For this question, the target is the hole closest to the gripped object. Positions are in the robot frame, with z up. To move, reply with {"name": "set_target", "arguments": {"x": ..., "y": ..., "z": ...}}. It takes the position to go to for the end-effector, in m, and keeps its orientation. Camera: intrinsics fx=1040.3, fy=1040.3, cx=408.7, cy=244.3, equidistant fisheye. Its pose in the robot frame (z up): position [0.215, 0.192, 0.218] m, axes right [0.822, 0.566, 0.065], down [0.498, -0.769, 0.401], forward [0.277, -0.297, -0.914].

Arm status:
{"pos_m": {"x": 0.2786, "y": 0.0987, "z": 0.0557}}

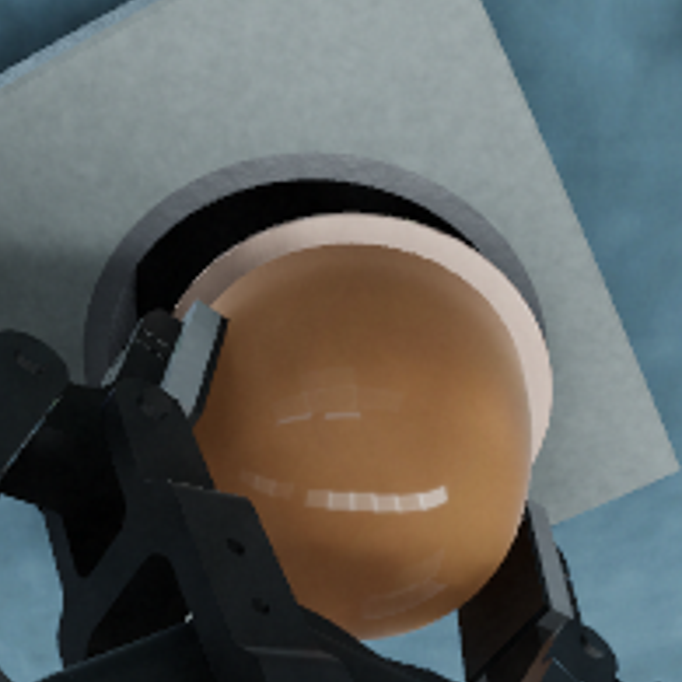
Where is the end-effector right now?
{"x": 0.2786, "y": 0.0987, "z": 0.0557}

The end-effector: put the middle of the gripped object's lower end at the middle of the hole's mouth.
{"name": "set_target", "arguments": {"x": 0.2702, "y": 0.0975, "z": 0.0519}}
